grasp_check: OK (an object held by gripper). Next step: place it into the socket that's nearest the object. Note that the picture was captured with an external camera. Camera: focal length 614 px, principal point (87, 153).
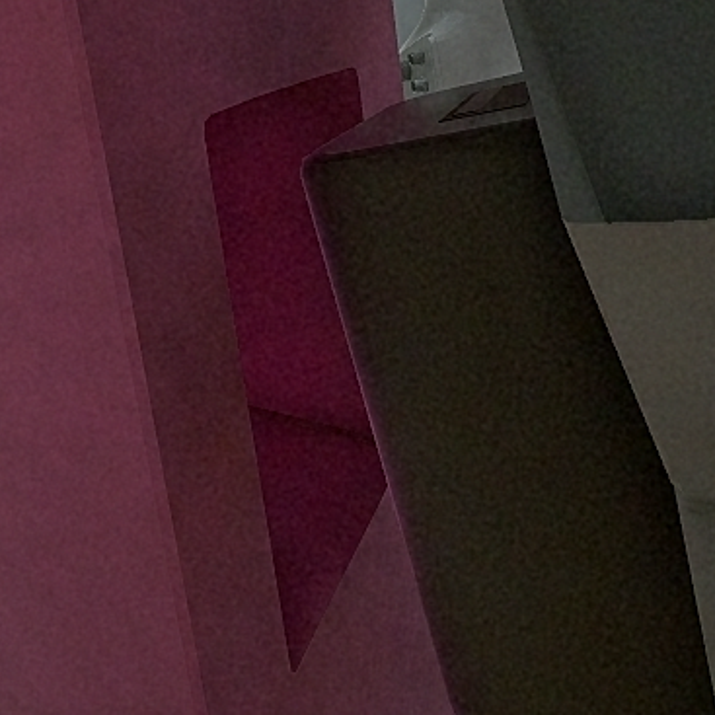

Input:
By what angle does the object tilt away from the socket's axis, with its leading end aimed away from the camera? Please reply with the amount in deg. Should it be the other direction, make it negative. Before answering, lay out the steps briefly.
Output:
Leading end at (408, 362)
10 mm back along its center line: (547, 368)
If it were straight, that would be at (549, 386)
The difference has a component of 0.8 px towards the camera
At about 1.83 px/mm, that's 0.8 / 1.83 = 0.4 mm
Its rear end leans asin(0.4 / 10) = 2° that way, so its leading end points away from the camera
Answer: 2
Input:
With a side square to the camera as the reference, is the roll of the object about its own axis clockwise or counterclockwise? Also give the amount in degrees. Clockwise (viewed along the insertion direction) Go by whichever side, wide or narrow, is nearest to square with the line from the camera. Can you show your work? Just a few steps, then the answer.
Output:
Across its leading end, its midline runs from (342, 128) to (471, 589)
Square to the camera, that would run from (382, 132) to (440, 656)
So it's rolled about 27° counterclockwise
Answer: 27° counterclockwise
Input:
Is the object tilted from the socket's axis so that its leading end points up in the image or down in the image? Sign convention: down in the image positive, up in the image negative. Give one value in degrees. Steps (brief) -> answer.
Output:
Leading end at (408, 362)
10 mm back along its center line: (547, 368)
If it were straight, that would be at (549, 386)
The difference has a component of 17.3 px up in the image
At about 13.63 px/mm, that's 17.3 / 13.63 = 1.3 mm
Its rear end leans asin(1.3 / 10) = 7° that way, so its leading end points down in the image
Answer: 7
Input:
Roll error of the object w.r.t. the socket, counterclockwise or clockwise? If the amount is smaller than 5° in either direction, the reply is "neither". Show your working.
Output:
Across its leading end, its midline runs from (342, 128) to (471, 589)
Matched to the socket, that would run from (343, 127) to (471, 591)
So it's rolled about 0°
Answer: neither
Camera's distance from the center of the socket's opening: 6.5 cm
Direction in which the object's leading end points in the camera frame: [-0.71, 0.18, 0.67]
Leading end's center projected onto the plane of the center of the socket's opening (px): (328, 349)
